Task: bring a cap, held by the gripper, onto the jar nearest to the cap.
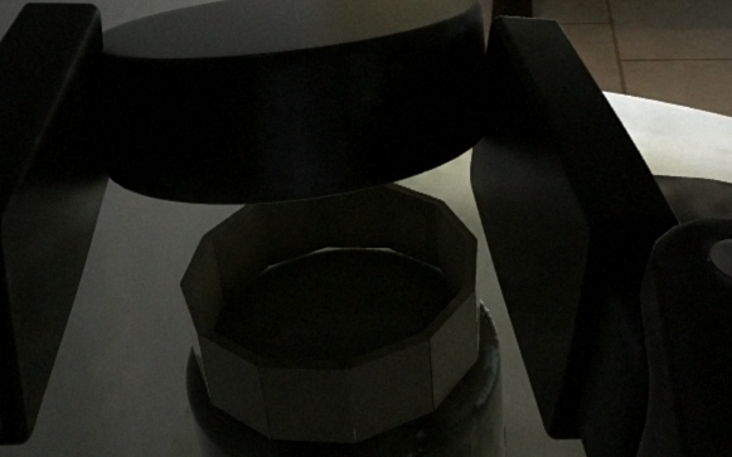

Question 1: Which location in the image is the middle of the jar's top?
[330, 261]

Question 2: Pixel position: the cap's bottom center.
[299, 137]

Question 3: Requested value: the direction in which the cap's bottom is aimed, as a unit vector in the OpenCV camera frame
[0.10, 0.97, 0.20]

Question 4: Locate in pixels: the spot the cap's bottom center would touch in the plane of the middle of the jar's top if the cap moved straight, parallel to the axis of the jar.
[318, 279]

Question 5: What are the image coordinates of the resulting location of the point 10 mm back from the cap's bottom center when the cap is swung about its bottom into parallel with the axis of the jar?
[288, 60]

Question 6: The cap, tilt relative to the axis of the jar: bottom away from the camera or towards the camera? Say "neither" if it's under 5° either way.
Towards

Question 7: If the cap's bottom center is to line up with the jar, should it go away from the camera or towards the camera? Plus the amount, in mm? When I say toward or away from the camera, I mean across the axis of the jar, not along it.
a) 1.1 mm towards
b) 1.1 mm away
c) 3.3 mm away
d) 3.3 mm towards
c

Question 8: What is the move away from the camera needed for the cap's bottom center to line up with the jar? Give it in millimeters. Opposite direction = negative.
3.3
